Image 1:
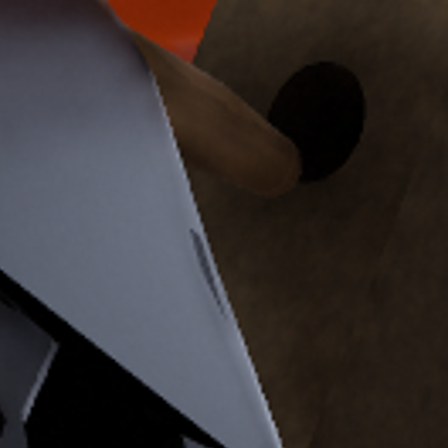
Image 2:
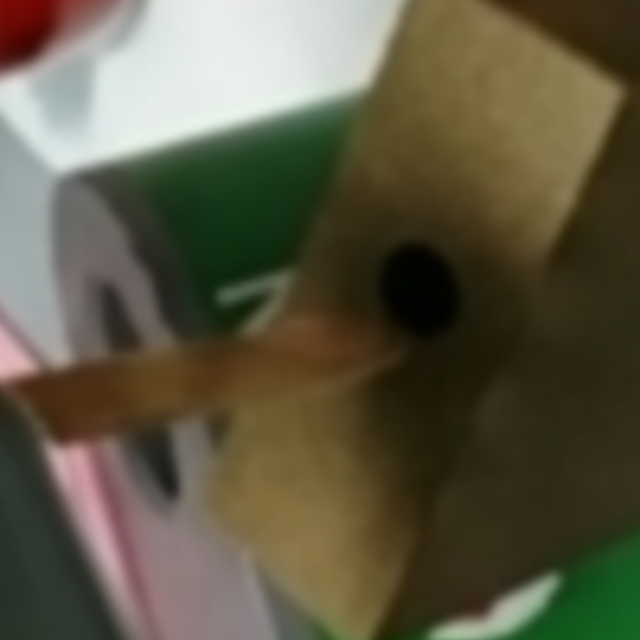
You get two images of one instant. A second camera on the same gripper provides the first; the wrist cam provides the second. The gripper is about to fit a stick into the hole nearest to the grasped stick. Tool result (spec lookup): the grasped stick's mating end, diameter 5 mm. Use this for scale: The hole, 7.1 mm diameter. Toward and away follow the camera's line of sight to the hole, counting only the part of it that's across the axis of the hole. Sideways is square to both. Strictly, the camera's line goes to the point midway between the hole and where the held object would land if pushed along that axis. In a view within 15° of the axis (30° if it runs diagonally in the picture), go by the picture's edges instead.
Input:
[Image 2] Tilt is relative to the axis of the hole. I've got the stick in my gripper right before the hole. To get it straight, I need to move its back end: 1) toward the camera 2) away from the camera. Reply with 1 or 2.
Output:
2
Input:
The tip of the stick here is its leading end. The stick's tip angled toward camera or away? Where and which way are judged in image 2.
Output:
away
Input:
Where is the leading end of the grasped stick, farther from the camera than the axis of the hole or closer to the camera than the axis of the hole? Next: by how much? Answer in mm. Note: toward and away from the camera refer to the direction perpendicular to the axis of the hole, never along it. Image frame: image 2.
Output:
2.0 mm farther
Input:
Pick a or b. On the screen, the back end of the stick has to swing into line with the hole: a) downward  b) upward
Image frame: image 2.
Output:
a
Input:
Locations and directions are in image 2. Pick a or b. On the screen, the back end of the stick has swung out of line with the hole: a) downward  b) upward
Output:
b
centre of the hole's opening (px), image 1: (314, 121)
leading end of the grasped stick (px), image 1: (288, 175)
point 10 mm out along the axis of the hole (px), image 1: (206, 72)
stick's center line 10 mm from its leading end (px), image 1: (182, 113)
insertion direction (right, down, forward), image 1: [0.57, 0.33, 0.75]
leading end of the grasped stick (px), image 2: (399, 337)
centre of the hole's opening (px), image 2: (418, 290)
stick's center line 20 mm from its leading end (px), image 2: (234, 371)
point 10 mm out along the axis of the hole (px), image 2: (337, 314)
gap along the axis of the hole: 1.5 mm
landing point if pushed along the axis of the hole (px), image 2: (411, 333)
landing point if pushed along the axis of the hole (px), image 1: (303, 182)
